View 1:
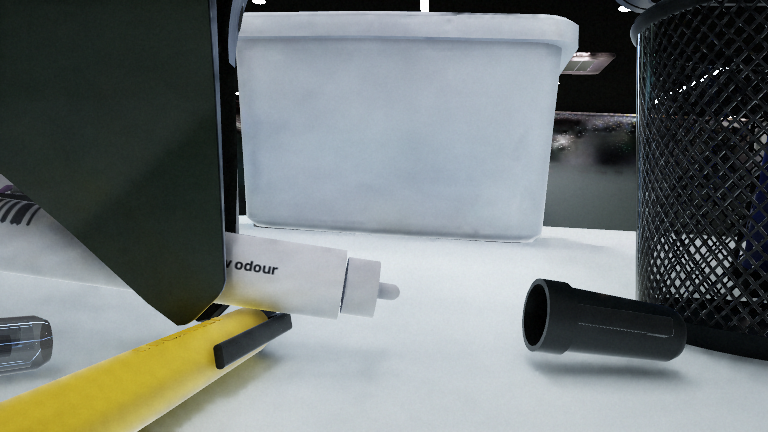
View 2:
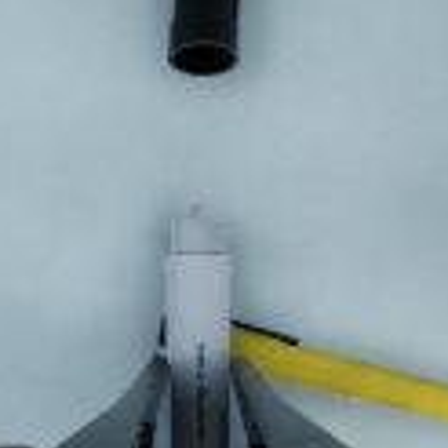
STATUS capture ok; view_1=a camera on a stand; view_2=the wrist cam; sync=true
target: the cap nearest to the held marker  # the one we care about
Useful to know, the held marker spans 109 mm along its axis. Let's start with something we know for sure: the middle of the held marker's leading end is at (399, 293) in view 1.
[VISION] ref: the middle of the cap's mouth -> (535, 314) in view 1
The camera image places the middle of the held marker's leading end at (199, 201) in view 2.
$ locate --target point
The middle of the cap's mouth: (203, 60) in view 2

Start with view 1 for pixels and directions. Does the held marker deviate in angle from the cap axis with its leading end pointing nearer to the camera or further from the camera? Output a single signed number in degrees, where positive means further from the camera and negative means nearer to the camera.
+1
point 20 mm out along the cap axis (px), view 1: (449, 301)
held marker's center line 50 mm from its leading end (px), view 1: (171, 259)
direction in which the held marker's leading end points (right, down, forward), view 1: [0.98, 0.16, 0.10]
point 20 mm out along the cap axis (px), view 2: (202, 152)
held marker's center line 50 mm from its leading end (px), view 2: (199, 410)
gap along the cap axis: 31 mm
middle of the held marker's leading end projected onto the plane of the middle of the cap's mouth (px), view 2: (201, 59)
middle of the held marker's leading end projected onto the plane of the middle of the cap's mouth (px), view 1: (534, 313)
